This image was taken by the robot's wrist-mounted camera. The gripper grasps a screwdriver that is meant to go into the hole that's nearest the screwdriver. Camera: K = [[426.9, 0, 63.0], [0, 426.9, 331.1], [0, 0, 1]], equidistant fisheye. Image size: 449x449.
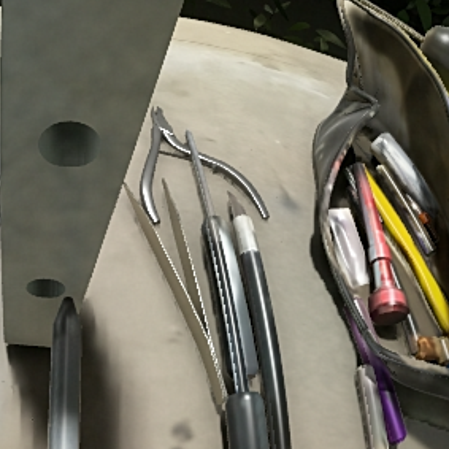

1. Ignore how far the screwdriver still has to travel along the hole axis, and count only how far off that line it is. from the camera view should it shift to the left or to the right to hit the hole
to the left
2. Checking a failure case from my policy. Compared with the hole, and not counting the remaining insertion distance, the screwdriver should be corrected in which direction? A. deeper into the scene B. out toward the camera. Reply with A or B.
B
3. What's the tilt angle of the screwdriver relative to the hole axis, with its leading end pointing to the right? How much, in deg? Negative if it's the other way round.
-1
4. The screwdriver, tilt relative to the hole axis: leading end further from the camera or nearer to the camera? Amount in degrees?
0°
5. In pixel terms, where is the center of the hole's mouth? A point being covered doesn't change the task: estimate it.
(45, 288)
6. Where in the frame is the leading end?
(67, 296)
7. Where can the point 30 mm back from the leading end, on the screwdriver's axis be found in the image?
(64, 402)
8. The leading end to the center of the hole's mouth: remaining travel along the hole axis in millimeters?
1 mm
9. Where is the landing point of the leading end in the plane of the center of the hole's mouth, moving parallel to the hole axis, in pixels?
(68, 293)
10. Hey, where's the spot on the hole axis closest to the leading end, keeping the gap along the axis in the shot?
(45, 291)
